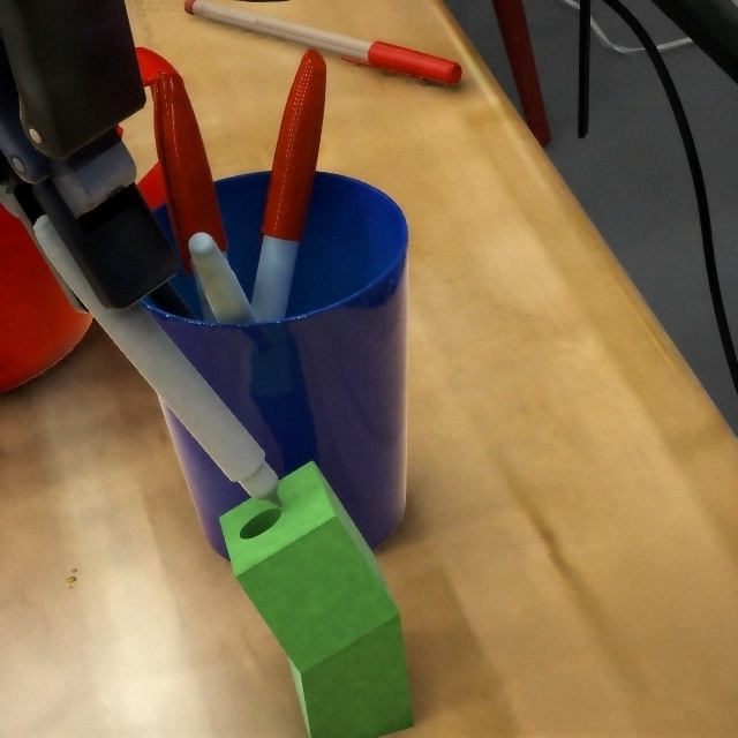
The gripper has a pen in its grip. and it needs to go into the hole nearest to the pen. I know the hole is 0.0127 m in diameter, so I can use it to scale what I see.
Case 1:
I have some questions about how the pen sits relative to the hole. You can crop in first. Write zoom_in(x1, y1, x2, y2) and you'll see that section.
zoom_in(100, 320, 350, 570)
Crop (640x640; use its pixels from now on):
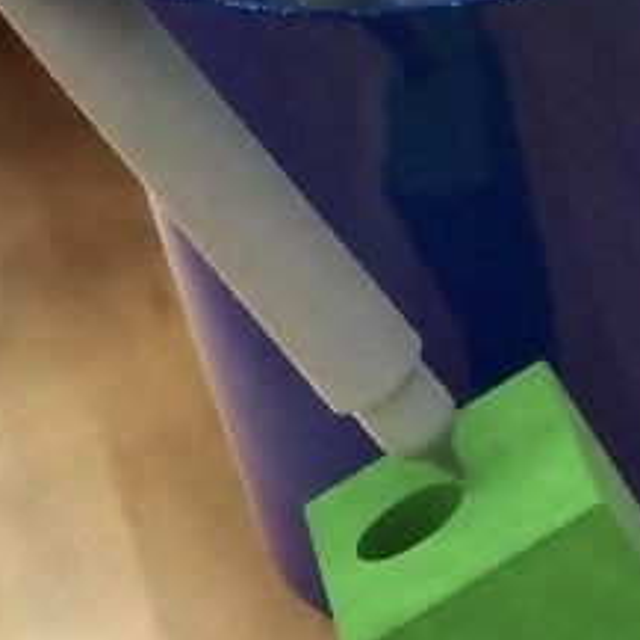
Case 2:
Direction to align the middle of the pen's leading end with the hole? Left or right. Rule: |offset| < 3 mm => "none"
Left
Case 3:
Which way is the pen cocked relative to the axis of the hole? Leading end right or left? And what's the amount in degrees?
6° right
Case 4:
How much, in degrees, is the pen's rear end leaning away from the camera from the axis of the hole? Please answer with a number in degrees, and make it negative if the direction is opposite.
-4
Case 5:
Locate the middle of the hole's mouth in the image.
[409, 521]
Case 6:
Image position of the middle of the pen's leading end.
[462, 477]
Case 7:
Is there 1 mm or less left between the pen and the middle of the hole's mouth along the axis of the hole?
Yes
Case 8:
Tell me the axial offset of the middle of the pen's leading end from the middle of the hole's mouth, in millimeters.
0.2
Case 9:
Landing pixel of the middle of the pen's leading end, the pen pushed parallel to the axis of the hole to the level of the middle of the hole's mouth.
[463, 479]
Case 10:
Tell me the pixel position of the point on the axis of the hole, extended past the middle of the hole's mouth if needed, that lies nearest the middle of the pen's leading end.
[408, 520]
